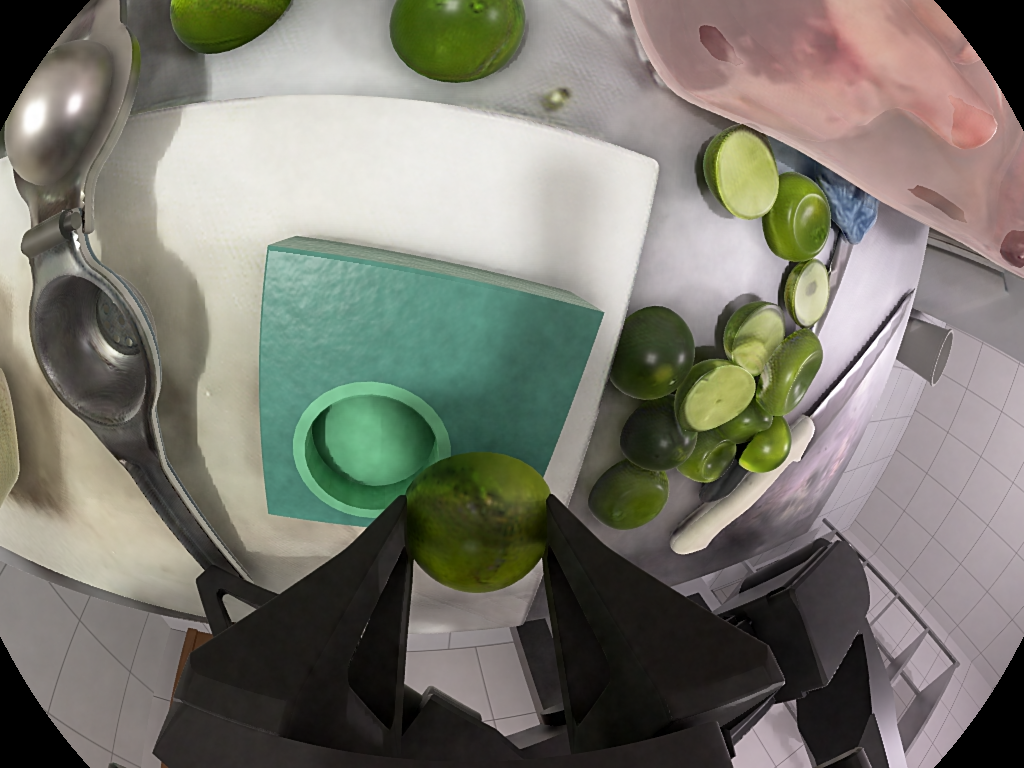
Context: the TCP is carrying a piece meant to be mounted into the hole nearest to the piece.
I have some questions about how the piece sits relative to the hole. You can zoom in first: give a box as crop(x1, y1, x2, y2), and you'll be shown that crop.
crop(150, 180, 710, 740)
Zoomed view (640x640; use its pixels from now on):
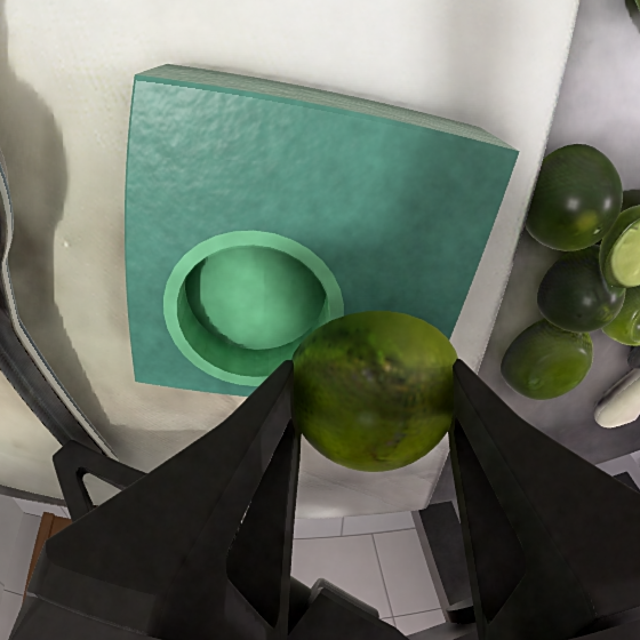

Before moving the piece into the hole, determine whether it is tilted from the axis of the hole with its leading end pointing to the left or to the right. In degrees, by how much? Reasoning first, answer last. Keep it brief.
Leading end at [374, 383]
20 mm back along its center line: [378, 442]
If it were straight, that would be at [390, 443]
The difference has a component of 11.8 px to the left
At about 4.41 px/mm, that's 11.8 / 4.41 = 2.7 mm
Its back end leans asin(2.7 / 20) = 8° that way, so its leading end points to the right
Answer: 8° right

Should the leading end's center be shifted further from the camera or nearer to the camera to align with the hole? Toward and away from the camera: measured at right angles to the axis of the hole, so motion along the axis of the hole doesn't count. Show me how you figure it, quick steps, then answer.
Leading end at [374, 383], hole at [252, 317]
Gap along the axis ≈ 24.7 mm
Pushed straight in, it lands at [359, 326]
Its miss has a component of 16.0 px further from the camera
Scale that way ≈ 2.72 px/mm
Offset = 16.0 / 2.72 = 5.9 mm
Answer: Nearer

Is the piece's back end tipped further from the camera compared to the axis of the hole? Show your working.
If it were straight, the piece would be seen about 46° from end-on
It's seen about 43° from end-on
Its back end leans 46 - 43 = 3° nearer to the camera, so its leading end points further from the camera
Answer: No

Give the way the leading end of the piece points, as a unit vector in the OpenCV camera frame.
[-0.12, -0.40, 0.91]

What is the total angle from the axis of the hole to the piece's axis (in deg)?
8
